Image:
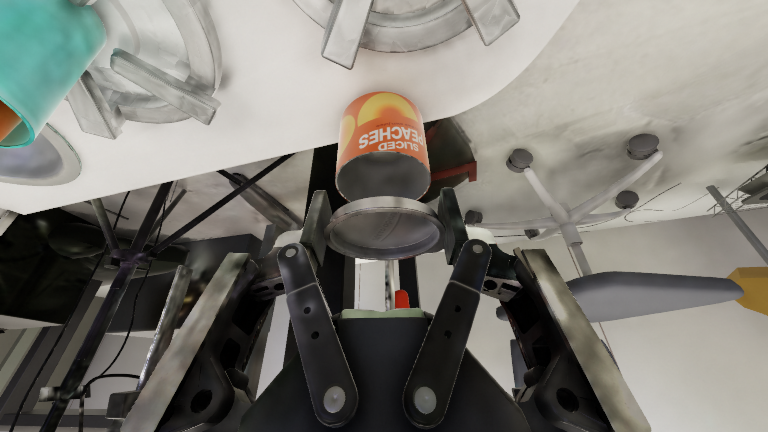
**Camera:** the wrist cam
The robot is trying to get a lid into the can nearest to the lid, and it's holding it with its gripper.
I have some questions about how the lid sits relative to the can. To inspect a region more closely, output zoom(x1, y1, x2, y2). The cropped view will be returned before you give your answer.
zoom(290, 110, 490, 310)
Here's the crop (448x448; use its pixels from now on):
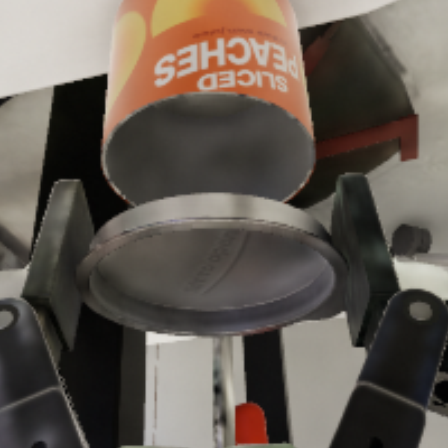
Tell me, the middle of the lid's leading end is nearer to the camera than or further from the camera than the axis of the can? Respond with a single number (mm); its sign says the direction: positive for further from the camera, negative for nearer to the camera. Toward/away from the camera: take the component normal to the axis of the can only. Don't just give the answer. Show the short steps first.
Leading end at (211, 261), can at (208, 166)
Gap along the axis ≈ 38.1 mm
Pushed straight in, it lands at (208, 143)
Its miss has a component of 23.6 px nearer to the camera
Scale that way ≈ 2.17 px/mm
Offset = 23.6 / 2.17 = 10.9 mm
Answer: -10.9
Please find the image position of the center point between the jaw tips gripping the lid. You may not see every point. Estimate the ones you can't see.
(213, 191)
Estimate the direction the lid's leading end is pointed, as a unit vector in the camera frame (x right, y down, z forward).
[-0.02, -0.87, 0.50]
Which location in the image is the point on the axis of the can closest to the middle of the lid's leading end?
(211, 280)
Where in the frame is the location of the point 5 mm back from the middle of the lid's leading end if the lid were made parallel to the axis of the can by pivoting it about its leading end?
(212, 279)
